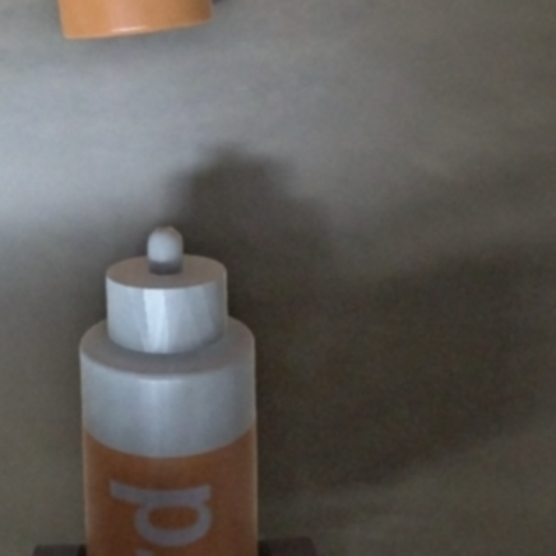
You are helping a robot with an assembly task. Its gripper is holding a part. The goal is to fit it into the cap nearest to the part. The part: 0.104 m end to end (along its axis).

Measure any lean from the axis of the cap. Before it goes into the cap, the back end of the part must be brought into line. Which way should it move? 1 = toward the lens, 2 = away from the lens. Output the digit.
2

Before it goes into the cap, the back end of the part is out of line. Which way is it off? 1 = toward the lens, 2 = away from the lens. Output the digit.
1

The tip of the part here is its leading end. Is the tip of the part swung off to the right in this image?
Yes.

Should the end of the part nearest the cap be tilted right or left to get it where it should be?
left

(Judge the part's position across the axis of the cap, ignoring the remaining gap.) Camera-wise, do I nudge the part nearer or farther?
farther

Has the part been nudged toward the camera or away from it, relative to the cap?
Toward it
